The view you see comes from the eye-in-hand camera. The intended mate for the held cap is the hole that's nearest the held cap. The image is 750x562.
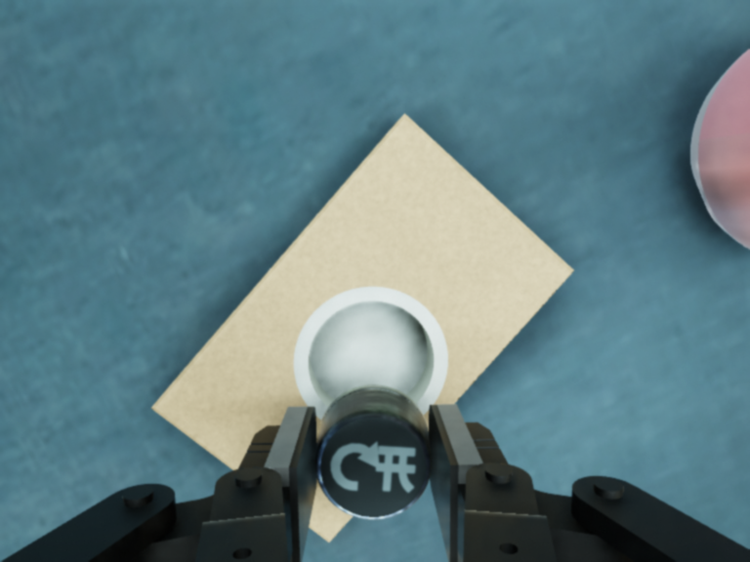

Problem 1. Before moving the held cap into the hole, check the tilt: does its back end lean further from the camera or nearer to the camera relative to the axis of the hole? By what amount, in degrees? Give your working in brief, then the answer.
Leading end at [373, 436]
10 mm back along its center line: [373, 452]
If it were straight, that would be at [376, 452]
The difference has a component of 0.6 px nearer to the camera
At about 3.59 px/mm, that's 0.6 / 3.59 = 0.2 mm
Its back end leans asin(0.2 / 10) = 1° that way, so its leading end points further from the camera
=> 1° nearer
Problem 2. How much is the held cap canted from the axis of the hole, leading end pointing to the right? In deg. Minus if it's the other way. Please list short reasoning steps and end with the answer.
Leading end at [373, 436]
10 mm back along its center line: [373, 452]
If it were straight, that would be at [376, 452]
The difference has a component of 3.0 px to the left
At about 3.81 px/mm, that's 3.0 / 3.81 = 0.8 mm
Its back end leans asin(0.8 / 10) = 5° that way, so its leading end points to the right
=> 5
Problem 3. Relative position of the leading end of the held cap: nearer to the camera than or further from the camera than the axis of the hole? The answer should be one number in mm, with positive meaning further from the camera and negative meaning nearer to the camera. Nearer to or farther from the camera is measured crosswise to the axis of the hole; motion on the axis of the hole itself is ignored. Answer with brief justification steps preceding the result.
Leading end at [373, 436], hole at [371, 363]
Gap along the axis ≈ 2.9 mm
Pushed straight in, it lands at [372, 432]
Its miss has a component of 68.1 px further from the camera
Scale that way ≈ 3.39 px/mm
Offset = 68.1 / 3.39 = 20.1 mm
=> 20.1
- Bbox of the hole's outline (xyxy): [308, 301, 434, 423]
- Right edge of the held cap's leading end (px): [427, 426]
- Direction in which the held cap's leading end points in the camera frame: [0.00, -0.15, 0.99]
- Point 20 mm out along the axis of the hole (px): [377, 385]
